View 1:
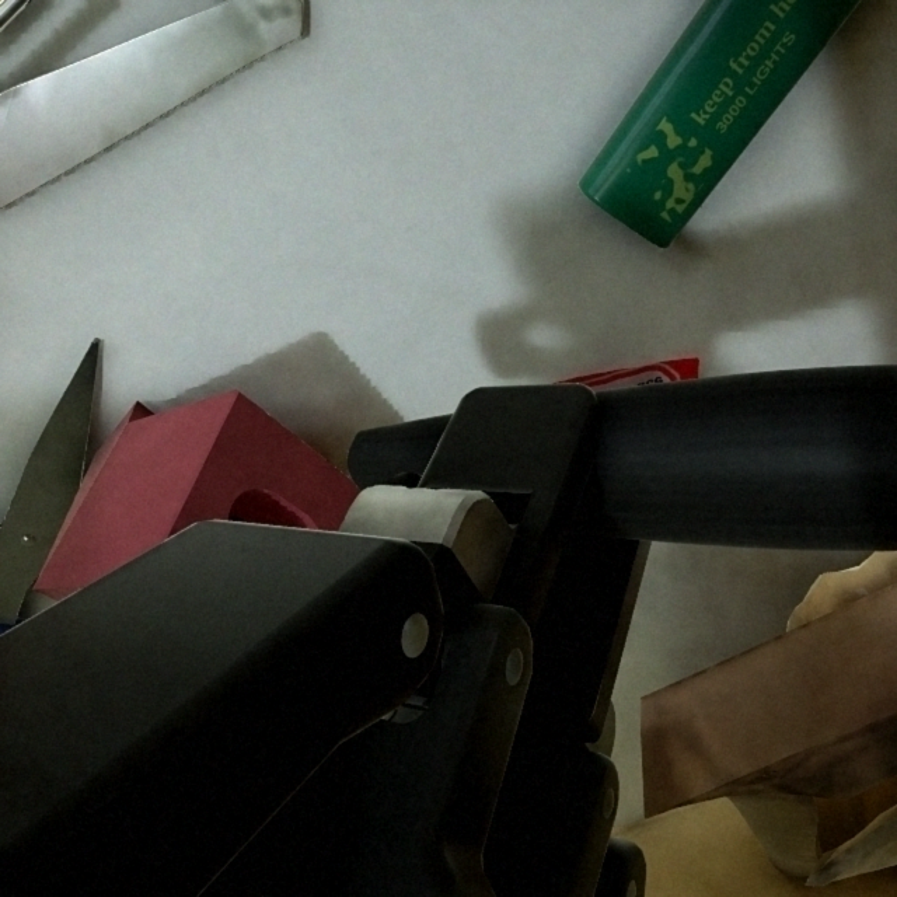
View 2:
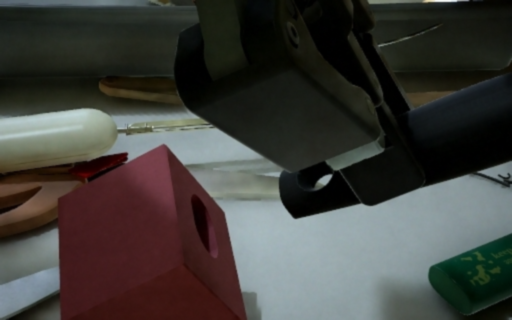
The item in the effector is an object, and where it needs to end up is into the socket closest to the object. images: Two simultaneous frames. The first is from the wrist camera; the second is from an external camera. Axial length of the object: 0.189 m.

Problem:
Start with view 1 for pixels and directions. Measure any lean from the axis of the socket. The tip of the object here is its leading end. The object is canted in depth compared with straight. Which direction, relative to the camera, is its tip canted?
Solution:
Toward the camera
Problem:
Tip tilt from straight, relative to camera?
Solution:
7° toward the camera.
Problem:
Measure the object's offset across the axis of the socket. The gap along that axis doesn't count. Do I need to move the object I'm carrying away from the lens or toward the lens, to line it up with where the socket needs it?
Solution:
I need to move it toward the lens.
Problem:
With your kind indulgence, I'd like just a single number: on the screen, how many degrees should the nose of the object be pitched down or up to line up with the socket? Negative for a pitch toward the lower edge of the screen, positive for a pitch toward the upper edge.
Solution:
-6°
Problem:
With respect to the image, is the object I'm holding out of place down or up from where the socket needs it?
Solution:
up
